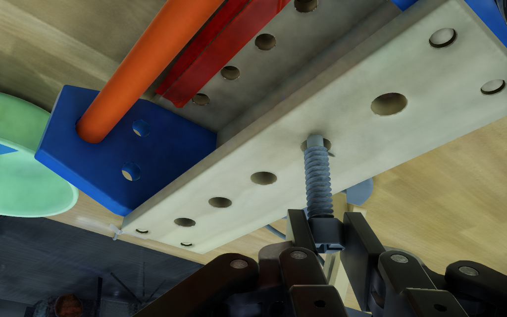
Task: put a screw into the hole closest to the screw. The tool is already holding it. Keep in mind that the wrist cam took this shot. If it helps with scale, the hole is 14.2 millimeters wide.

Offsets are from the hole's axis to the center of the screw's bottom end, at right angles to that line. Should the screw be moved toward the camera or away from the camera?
away from the camera

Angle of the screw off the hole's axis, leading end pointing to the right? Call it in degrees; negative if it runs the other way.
-0.5

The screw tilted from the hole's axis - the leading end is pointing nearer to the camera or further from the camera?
nearer

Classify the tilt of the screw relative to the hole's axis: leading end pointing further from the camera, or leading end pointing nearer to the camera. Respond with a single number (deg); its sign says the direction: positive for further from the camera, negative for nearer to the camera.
-7.2
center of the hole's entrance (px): (316, 146)
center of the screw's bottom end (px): (314, 137)
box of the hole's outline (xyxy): [301, 137, 331, 155]
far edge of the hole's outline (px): (316, 155)
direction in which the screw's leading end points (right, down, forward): [0.00, -0.90, 0.44]
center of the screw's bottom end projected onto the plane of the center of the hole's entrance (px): (314, 135)
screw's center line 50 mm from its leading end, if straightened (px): (321, 240)
